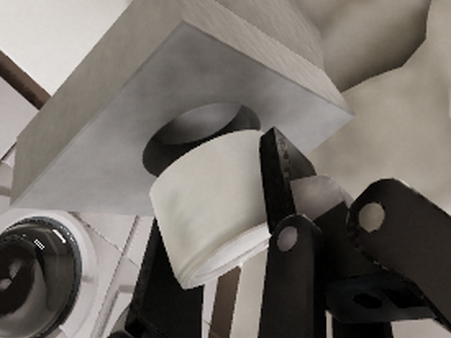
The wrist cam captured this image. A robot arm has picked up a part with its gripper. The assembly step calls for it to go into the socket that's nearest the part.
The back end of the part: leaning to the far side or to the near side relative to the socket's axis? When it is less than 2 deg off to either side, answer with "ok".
Far side
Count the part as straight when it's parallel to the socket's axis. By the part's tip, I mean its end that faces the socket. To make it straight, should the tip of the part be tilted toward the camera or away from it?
The tip should be tilted 8° away from the camera.
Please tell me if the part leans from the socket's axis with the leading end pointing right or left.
Left
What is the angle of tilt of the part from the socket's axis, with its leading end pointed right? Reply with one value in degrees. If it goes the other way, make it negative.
-4
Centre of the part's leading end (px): (213, 166)
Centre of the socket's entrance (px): (205, 144)
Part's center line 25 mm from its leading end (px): (245, 241)
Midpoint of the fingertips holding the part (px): (231, 187)
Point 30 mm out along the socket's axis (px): (232, 225)
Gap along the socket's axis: 10.3 mm
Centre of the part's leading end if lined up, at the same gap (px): (213, 169)
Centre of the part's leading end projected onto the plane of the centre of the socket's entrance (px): (205, 141)
